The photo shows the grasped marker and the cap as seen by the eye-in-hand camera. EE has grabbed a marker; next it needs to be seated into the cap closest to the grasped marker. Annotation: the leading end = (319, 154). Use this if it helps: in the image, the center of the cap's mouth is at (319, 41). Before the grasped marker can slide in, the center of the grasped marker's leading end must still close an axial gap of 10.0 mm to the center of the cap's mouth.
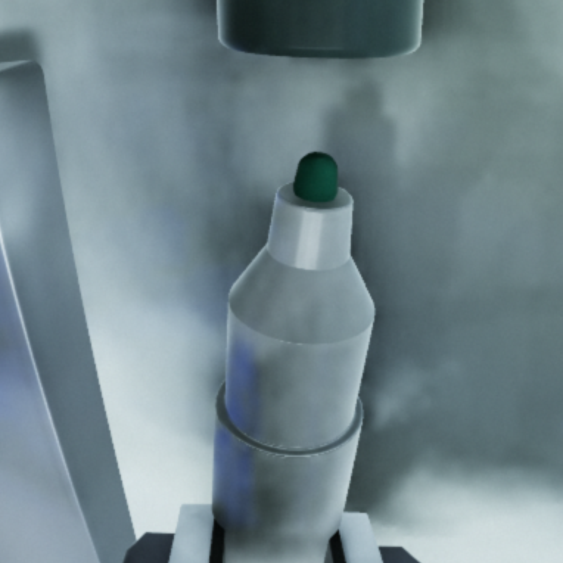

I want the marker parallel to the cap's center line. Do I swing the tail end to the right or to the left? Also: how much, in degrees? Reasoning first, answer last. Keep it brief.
Leading end at (319, 154)
50 mm back along its center line: (276, 510)
If it were straight, that would be at (307, 514)
The difference has a component of 31.7 px to the left
At about 7.23 px/mm, that's 31.7 / 7.23 = 4.4 mm
Its tail end leans asin(4.4 / 50) = 5° that way, so its leading end points to the right
Final answer: Right, 5°

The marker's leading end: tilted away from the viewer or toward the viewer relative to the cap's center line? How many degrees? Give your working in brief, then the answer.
Leading end at (319, 154)
50 mm back along its center line: (276, 510)
If it were straight, that would be at (307, 514)
The difference has a component of 1.7 px away from the viewer
At about 5.61 px/mm, that's 1.7 / 5.61 = 0.3 mm
Its tail end leans asin(0.3 / 50) = 0° that way
Final answer: 0°

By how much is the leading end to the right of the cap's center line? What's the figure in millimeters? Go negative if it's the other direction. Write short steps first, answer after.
Leading end at (319, 154), cap at (319, 41)
Gap along the axis ≈ 10.0 mm
Pushed straight in, it lands at (321, 46)
Its miss has a component of 2.1 px to the right
Scale that way ≈ 12.03 px/mm
Offset = 2.1 / 12.03 = 0.2 mm
Final answer: +0.2
